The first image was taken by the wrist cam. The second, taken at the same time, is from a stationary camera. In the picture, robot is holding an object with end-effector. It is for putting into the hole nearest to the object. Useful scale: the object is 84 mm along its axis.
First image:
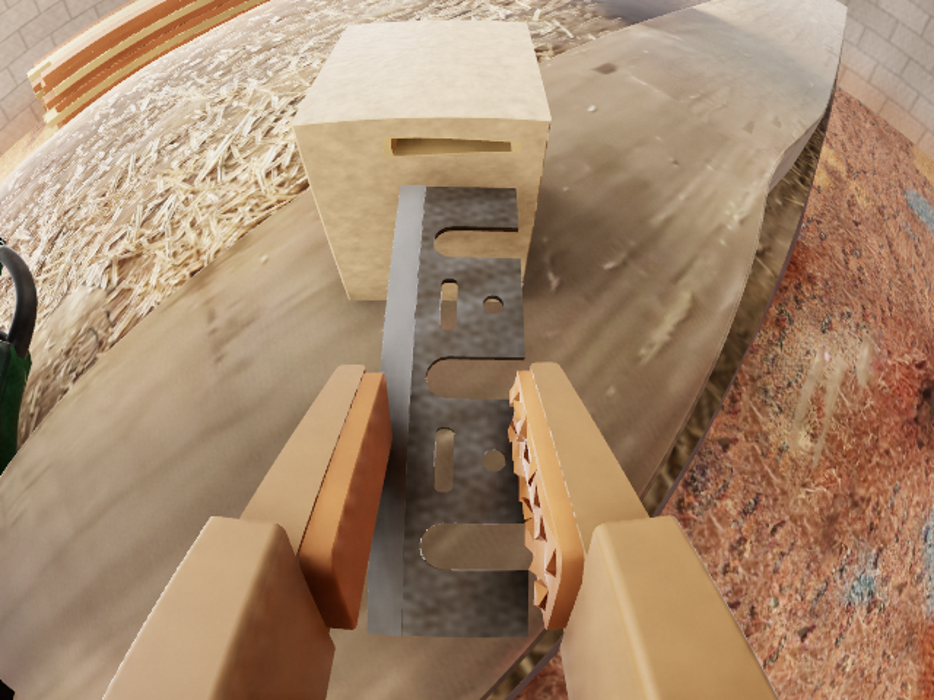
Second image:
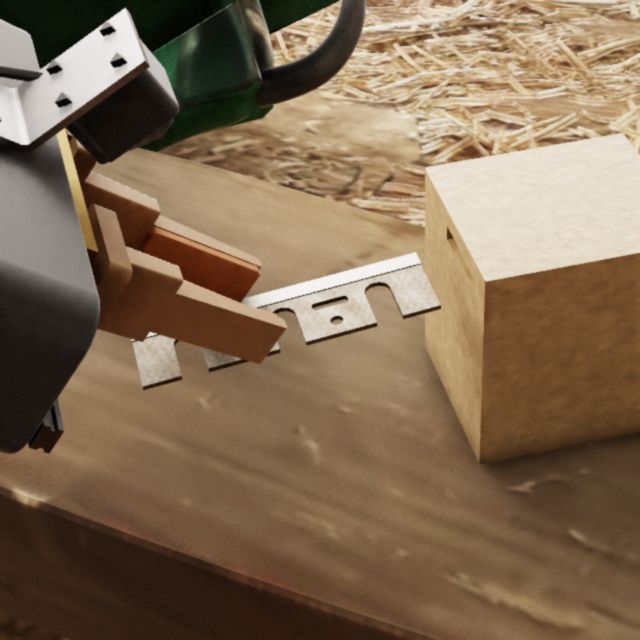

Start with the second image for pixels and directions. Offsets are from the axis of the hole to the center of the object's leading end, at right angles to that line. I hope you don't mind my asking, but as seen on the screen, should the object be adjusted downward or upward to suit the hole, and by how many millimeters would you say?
Upward, 4.3 mm

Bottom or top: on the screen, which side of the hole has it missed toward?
bottom

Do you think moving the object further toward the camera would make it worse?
No

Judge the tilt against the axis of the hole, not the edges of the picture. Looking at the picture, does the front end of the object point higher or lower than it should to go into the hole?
higher

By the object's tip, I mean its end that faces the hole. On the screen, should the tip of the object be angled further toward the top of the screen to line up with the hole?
No

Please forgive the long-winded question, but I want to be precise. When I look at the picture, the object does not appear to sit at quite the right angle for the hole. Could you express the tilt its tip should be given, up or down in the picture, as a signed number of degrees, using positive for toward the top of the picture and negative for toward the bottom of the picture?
-5°

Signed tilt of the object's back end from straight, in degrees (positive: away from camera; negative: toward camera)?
+4°

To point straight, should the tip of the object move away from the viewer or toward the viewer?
away

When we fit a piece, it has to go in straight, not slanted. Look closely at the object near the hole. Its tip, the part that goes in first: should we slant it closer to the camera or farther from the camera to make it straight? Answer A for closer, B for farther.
B
